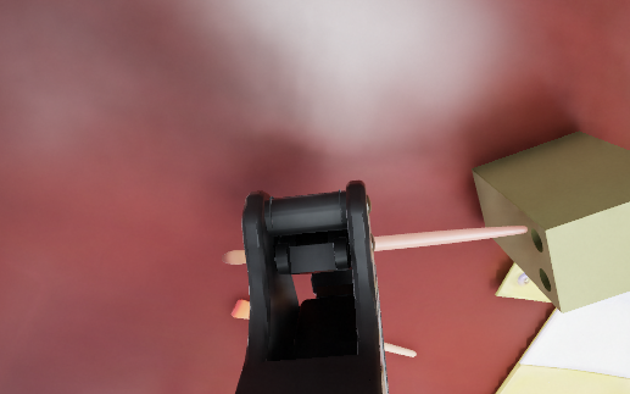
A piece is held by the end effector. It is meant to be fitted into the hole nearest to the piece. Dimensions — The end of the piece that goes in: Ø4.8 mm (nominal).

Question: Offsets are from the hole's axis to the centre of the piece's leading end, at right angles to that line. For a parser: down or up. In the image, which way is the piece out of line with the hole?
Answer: up

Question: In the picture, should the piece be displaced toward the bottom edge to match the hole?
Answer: Yes

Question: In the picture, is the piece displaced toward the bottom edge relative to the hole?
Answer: No

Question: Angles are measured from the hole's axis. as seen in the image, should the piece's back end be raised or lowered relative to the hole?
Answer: it should be lowered.

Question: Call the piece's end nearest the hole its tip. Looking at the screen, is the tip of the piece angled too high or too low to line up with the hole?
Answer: Too low

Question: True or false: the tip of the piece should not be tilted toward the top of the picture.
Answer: False
